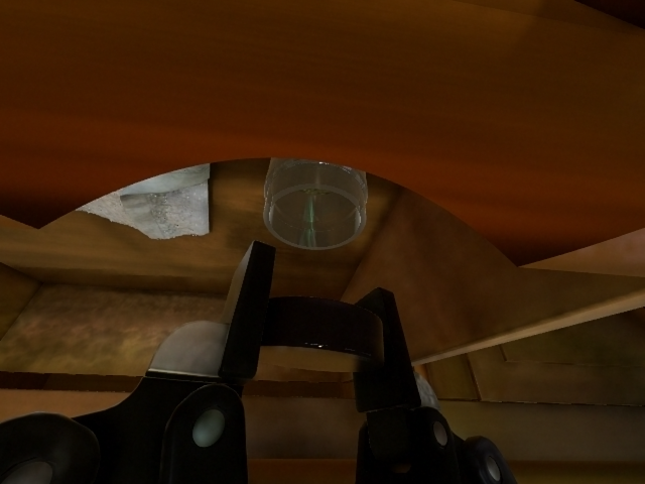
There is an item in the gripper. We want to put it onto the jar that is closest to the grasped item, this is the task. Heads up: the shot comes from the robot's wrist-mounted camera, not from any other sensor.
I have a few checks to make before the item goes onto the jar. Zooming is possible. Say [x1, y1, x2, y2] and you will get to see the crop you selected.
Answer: [210, 130, 470, 390]
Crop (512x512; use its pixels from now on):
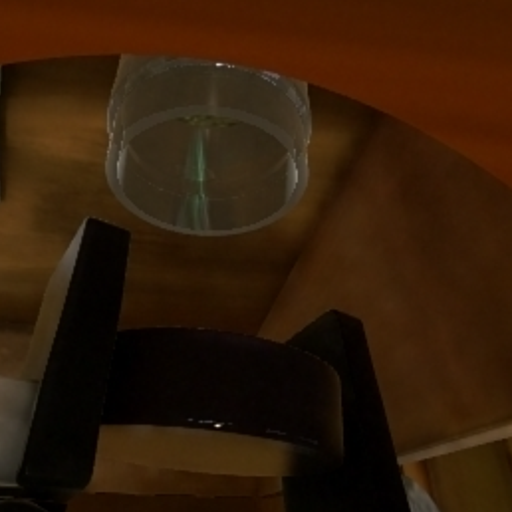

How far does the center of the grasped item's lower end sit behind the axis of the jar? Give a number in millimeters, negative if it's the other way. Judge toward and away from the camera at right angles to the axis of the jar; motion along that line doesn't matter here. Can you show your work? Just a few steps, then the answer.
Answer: Leading end at (206, 376), jar at (207, 183)
Gap along the axis ≈ 33.5 mm
Pushed straight on, it lands at (212, 216)
Its miss has a component of 32.4 px away from the viewer
Scale that way ≈ 3.0 px/mm
Offset = 32.4 / 3.0 = 10.8 mm
Answer: 10.8

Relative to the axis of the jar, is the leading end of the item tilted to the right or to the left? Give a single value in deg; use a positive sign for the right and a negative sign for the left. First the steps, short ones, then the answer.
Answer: Leading end at (206, 376)
10 mm back along its center line: (199, 441)
If it were straight, that would be at (203, 441)
The difference has a component of 3.9 px to the left
At about 6.36 px/mm, that's 3.9 / 6.36 = 0.6 mm
Its back end leans asin(0.6 / 10) = 3° that way, so its leading end points to the right
Answer: 3

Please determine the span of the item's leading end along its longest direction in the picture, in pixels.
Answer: 266 px

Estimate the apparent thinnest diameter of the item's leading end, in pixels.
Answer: 79 px
